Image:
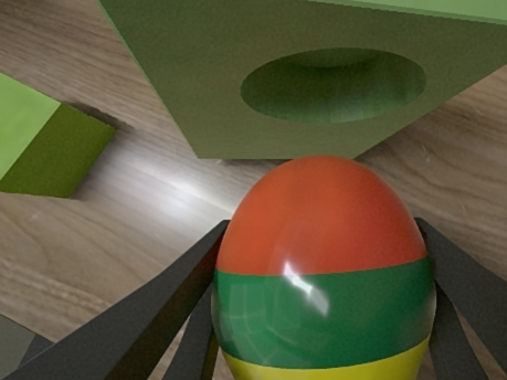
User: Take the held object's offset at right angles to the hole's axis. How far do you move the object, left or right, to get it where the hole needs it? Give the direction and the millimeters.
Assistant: 6.1 mm right
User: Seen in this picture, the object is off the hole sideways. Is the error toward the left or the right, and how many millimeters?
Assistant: Toward the left, 6.1 mm
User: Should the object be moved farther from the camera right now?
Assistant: Yes
